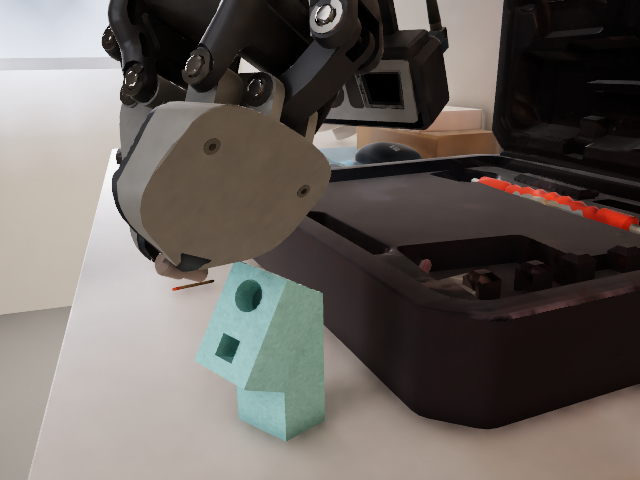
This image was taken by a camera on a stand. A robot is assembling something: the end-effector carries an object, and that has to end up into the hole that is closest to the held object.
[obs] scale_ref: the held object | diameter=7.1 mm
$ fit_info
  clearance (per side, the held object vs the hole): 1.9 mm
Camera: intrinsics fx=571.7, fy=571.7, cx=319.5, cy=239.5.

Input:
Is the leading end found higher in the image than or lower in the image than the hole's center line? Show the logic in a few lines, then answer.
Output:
Leading end at (202, 273), hole at (248, 295)
Gap along the axis ≈ 21.3 mm
Pushed straight in, it lands at (245, 286)
Its miss has a component of 8.1 px toward the top of the picture
Scale that way ≈ 3.09 px/mm
Offset = 8.1 / 3.09 = 2.6 mm
Answer: Higher
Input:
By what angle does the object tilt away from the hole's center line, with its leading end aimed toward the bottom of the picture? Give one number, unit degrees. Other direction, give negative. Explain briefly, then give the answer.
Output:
Leading end at (202, 273)
10 mm back along its center line: (178, 266)
If it were straight, that would be at (179, 265)
The difference has a component of 1.0 px toward the bottom of the picture
At about 3.57 px/mm, that's 1.0 / 3.57 = 0.3 mm
Its tail end leans asin(0.3 / 10) = 2° that way, so its leading end points toward the top of the picture
Answer: -2
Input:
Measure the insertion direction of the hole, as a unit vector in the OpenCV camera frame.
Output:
[0.49, 0.25, 0.83]
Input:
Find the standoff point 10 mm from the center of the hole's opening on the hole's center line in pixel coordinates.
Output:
(229, 290)
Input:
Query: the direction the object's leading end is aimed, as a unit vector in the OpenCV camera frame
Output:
[0.51, 0.23, 0.83]
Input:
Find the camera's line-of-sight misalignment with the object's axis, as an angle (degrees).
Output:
44 deg
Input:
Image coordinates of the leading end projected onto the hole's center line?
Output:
(205, 283)
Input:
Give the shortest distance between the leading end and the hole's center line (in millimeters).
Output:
3.5 mm
